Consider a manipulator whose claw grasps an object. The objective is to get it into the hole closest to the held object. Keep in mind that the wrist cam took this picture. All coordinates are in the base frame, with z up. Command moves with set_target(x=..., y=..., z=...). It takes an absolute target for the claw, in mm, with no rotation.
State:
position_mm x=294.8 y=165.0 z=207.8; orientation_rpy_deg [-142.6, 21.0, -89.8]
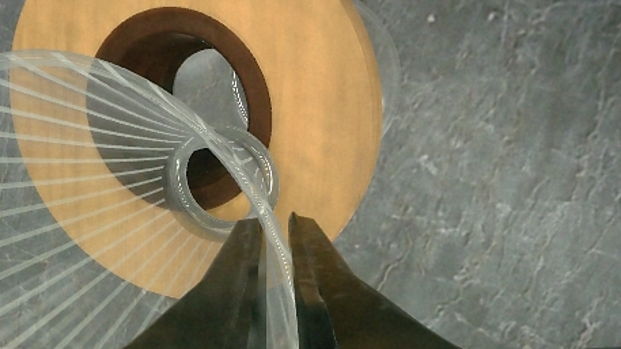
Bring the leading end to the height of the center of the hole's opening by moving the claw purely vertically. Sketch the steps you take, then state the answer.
Now at x=294.8 y=165.0 z=207.8
Move by x=0.0 y=0.0 z=-1.3
x: 294.8 + 0.0 = 294.8
y: 165.0 + 0.0 = 165.0
z: 207.8 - 1.3 = 206.5
Answer: set_target(x=294.8, y=165.0, z=206.5)
